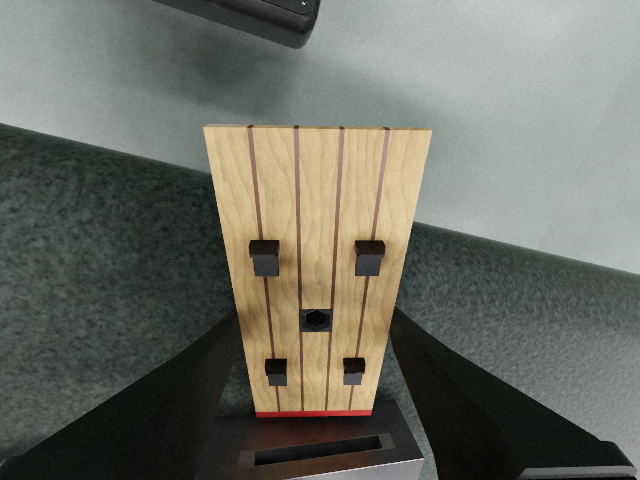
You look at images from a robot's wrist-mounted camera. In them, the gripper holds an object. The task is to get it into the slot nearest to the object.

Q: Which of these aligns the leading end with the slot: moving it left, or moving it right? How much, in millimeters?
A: 7.3 mm right
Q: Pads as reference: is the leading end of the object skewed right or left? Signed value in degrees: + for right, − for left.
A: 0
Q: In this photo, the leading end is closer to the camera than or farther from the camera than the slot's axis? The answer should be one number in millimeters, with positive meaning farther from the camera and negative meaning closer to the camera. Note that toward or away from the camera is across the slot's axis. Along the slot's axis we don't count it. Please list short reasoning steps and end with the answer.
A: Leading end at [314, 412], slot at [320, 449]
Gap along the axis ≈ 5.7 mm
Pushed straight in, it lands at [313, 418]
Its miss has a component of 28.8 px farther from the camera
Scale that way ≈ 1.56 px/mm
Offset = 28.8 / 1.56 = 18.5 mm
So: 18.5
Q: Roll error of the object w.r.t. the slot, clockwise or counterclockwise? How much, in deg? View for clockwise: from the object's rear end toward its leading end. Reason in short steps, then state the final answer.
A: Across its leading end, its midline runs from [257, 413] to [369, 411]
Matched to the slot, that would run from [257, 422] to [367, 402]
So it's rolled about 9° clockwise
So: 9° clockwise
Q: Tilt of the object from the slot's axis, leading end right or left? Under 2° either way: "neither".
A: Right
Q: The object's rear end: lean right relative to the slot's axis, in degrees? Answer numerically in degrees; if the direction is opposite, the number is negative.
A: -3
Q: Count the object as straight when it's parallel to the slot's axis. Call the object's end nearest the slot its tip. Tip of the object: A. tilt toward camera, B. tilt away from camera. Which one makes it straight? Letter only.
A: A
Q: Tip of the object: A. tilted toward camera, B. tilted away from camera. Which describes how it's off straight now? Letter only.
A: B
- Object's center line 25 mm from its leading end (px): [314, 390]
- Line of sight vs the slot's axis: 34°
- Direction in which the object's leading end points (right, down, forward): [-0.02, 0.85, 0.52]
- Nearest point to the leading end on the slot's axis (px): [321, 443]
